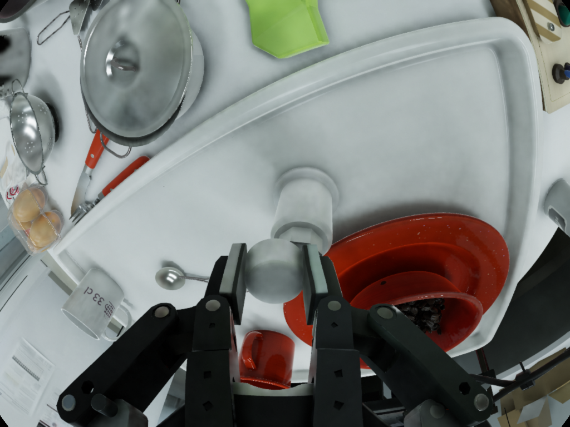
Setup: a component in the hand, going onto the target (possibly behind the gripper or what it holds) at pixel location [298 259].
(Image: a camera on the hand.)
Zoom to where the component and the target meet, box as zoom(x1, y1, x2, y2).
zoom(220, 170, 390, 340)
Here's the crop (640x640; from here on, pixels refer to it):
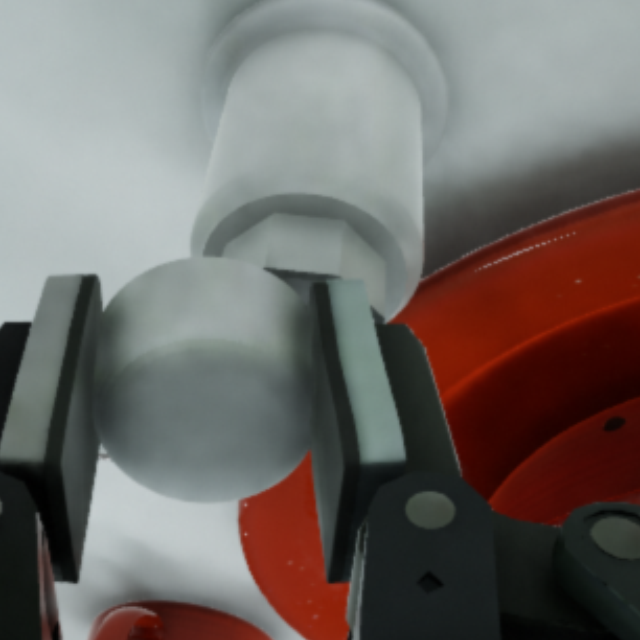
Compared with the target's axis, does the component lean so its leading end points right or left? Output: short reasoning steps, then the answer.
Leading end at (207, 357)
10 mm back along its center line: (206, 399)
If it were straight, that would be at (194, 411)
The difference has a component of 10.0 px right
At about 7.57 px/mm, that's 10.0 / 7.57 = 1.3 mm
Its tail end leans asin(1.3 / 10) = 7° that way, so its leading end points left
Answer: Left
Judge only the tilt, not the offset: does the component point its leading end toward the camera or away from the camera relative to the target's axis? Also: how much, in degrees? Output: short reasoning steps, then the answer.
If it were straight, the component would be seen about 48° from end-on
It's seen about 34° from end-on
Its tail end leans 48 - 34 = 14° toward the camera, so its leading end points away from the camera
Answer: Away, 14°
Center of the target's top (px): (295, 334)
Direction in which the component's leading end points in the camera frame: [-0.03, -0.36, 0.93]
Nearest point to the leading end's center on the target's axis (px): (291, 365)
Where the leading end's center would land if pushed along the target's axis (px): (214, 327)
